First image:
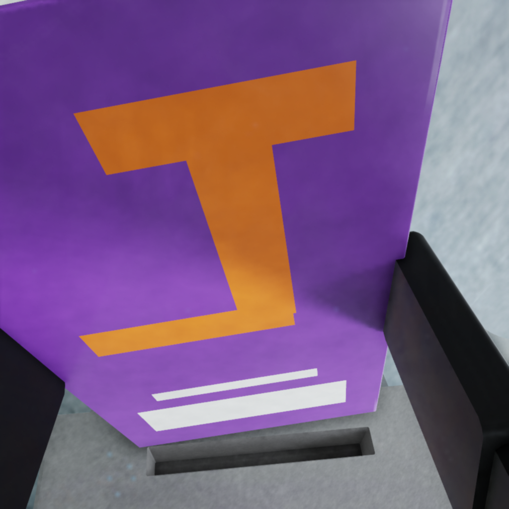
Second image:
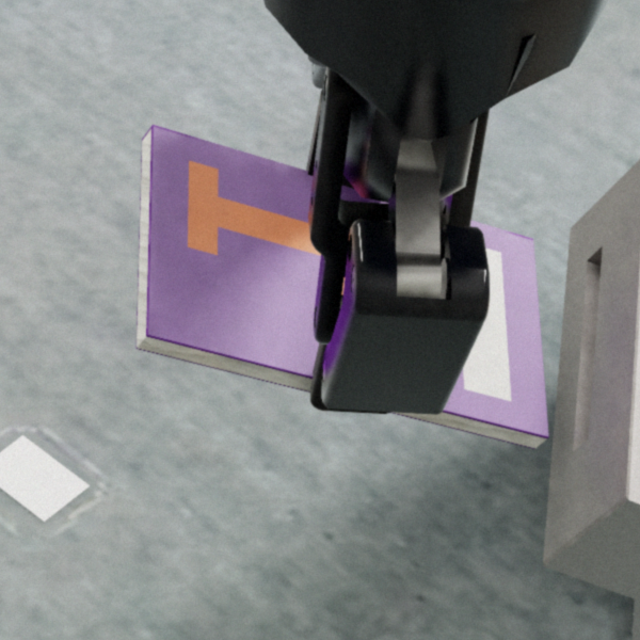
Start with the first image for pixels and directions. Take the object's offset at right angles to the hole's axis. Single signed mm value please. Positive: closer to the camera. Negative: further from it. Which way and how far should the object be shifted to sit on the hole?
4.5
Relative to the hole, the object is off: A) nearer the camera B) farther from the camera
B
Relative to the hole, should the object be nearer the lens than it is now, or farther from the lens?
Nearer
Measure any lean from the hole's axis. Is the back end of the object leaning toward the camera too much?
Yes
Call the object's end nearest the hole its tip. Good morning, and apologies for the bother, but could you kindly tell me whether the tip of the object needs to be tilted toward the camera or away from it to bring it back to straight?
Toward
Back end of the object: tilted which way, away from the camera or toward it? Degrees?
Toward the camera, 3°
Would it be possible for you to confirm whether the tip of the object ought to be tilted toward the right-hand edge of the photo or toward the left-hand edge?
It ought to be tilted toward the left-hand edge.
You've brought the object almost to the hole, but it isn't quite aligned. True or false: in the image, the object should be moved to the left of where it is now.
False
